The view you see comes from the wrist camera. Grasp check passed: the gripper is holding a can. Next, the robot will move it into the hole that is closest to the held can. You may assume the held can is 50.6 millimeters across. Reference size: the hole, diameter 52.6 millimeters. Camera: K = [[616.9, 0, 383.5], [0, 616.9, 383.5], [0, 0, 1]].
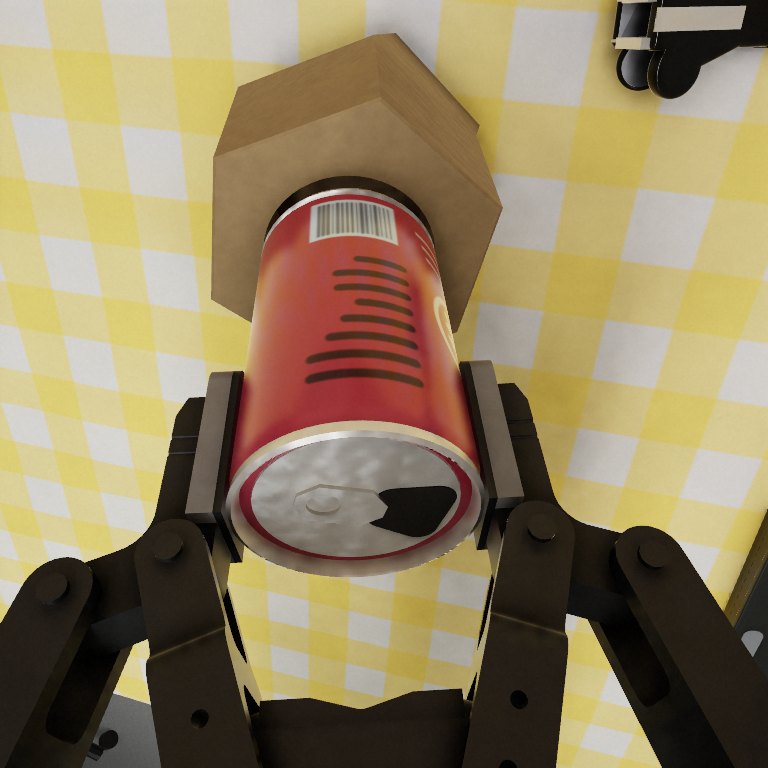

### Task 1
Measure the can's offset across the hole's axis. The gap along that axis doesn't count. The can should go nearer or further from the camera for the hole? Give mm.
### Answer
Further, 3.5 mm.
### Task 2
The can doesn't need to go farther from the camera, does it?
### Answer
Yes, it does.
